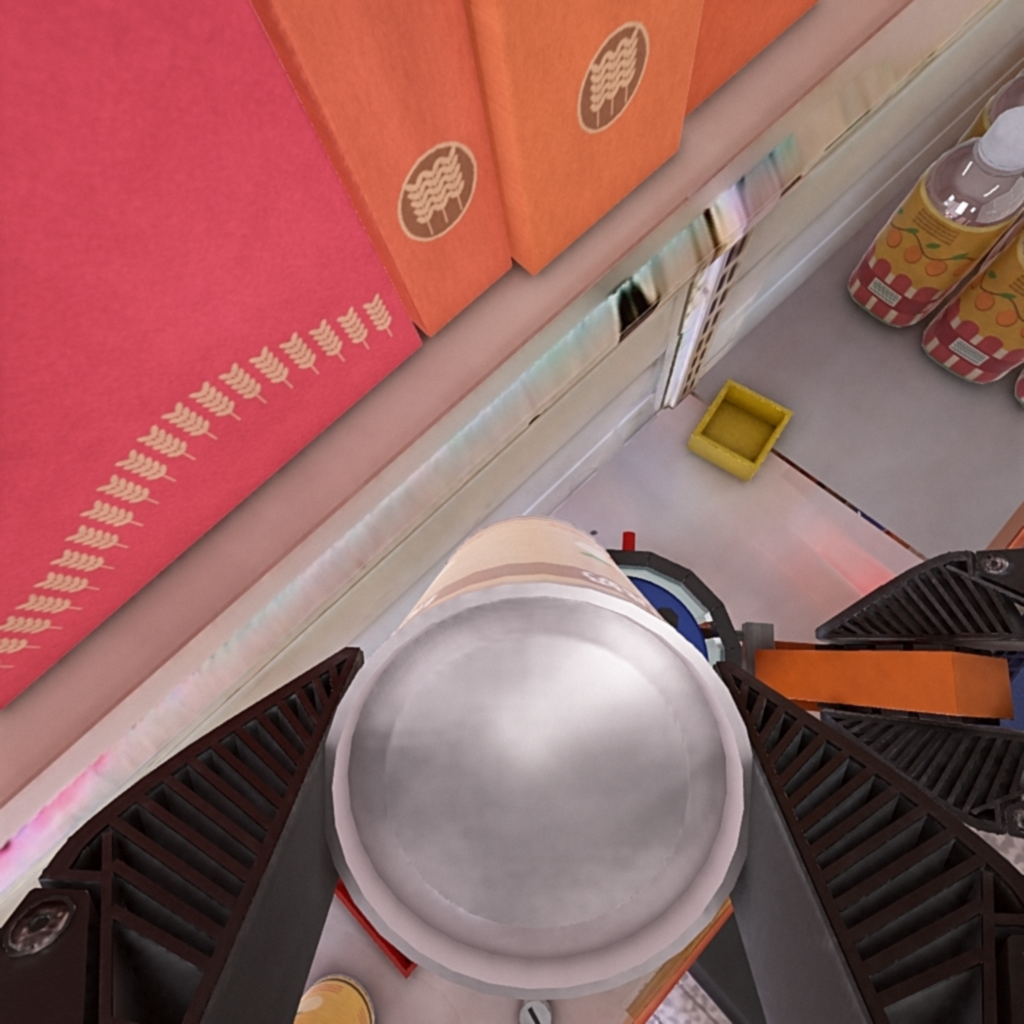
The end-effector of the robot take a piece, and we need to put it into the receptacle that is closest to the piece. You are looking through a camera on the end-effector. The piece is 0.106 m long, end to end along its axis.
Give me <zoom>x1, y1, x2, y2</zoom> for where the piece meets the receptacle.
<zoom>170, 360, 790, 980</zoom>
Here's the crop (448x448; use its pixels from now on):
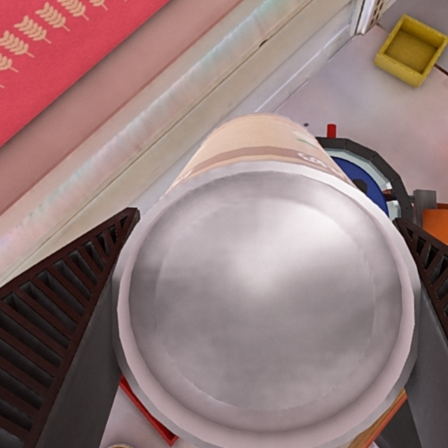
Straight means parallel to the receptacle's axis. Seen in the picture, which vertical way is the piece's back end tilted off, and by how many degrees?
Down, 20°
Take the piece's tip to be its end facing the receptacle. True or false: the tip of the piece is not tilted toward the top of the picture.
False
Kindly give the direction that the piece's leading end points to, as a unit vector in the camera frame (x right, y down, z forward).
[0.02, -0.09, 1.00]
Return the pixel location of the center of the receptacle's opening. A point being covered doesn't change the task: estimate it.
[328, 217]
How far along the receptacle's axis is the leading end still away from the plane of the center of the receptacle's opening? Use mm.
Unclear from nearly end-on: roughly 15 to 38 mm. A look from the side would settle it.
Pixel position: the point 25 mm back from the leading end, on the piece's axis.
[260, 197]
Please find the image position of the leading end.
[260, 181]
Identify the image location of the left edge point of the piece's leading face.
[190, 183]
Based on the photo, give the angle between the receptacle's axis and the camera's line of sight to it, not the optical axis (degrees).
3
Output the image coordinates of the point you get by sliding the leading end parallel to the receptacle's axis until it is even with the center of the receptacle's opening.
[264, 185]
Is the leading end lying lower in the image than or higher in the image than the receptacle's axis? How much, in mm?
15 mm higher
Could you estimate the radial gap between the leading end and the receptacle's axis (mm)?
34
